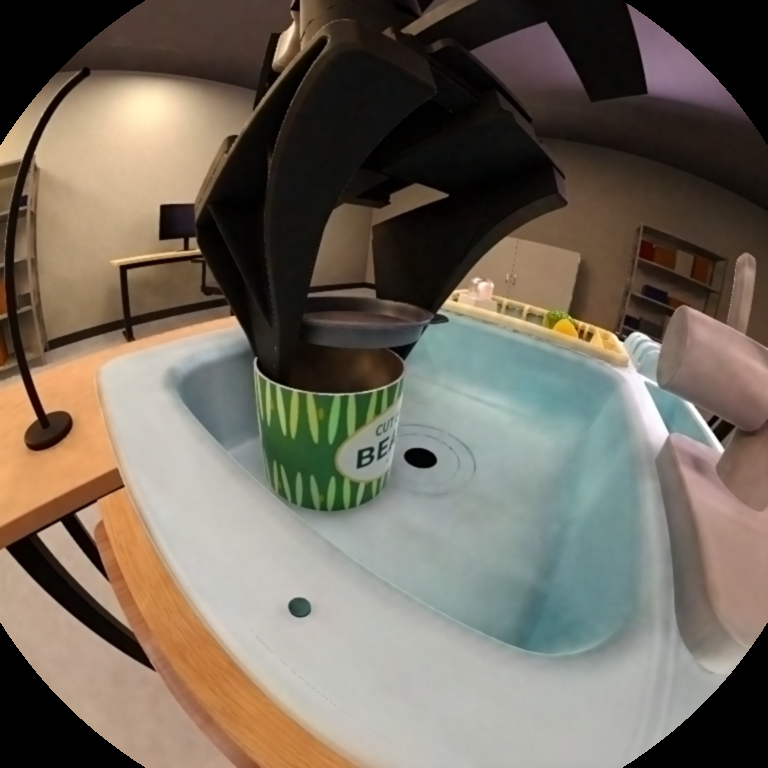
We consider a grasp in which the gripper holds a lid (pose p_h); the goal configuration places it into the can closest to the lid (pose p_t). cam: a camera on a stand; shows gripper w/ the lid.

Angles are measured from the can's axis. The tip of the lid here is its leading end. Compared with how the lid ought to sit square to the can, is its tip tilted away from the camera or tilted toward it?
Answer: Toward it

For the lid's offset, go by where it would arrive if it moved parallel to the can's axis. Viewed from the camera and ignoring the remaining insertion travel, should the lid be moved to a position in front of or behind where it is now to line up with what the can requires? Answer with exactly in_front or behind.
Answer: in_front

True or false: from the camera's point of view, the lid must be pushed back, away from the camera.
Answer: False

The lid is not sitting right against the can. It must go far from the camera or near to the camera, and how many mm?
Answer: Near to the camera, by 9 mm.

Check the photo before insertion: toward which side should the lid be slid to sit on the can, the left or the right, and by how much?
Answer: The left, 8 mm

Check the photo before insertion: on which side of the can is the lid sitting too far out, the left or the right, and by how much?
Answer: The right, 8 mm
